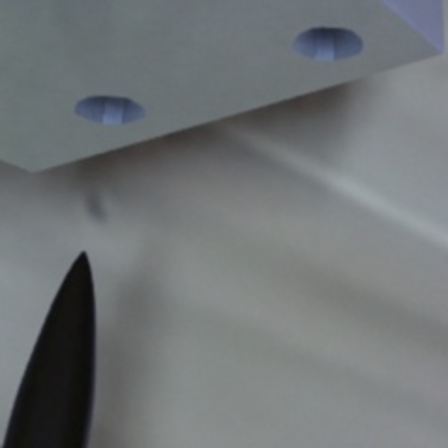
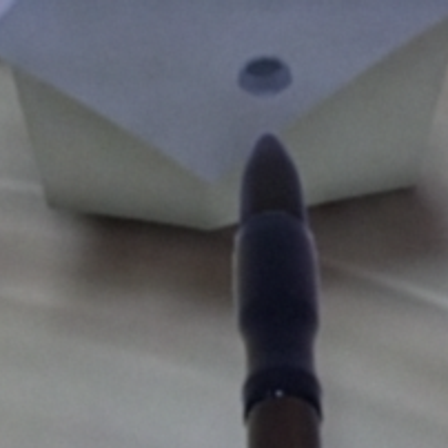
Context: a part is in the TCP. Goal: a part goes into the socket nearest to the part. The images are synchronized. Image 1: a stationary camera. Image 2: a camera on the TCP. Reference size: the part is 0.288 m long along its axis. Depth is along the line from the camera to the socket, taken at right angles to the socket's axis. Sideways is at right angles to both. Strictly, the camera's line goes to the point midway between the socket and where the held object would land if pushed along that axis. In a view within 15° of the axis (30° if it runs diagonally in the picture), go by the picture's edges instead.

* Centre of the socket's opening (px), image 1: (109, 110)
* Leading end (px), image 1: (83, 252)
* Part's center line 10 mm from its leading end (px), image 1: (67, 333)
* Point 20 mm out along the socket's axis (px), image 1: (87, 259)
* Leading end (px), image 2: (267, 133)
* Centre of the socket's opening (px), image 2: (264, 76)
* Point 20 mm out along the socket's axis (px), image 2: (273, 122)
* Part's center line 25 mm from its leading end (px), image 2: (272, 204)
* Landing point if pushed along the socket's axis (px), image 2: (260, 90)
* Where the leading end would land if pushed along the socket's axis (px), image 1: (103, 118)

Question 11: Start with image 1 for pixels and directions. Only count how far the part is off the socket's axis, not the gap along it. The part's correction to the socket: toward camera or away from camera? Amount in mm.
Toward camera, 2.9 mm.

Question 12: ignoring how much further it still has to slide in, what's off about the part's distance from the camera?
it's too far

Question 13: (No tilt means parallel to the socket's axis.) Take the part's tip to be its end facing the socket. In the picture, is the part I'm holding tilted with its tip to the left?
No

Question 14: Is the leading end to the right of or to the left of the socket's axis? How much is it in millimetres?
0.6 mm left

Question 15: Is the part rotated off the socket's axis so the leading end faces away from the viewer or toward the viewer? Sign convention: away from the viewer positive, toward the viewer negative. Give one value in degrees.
1
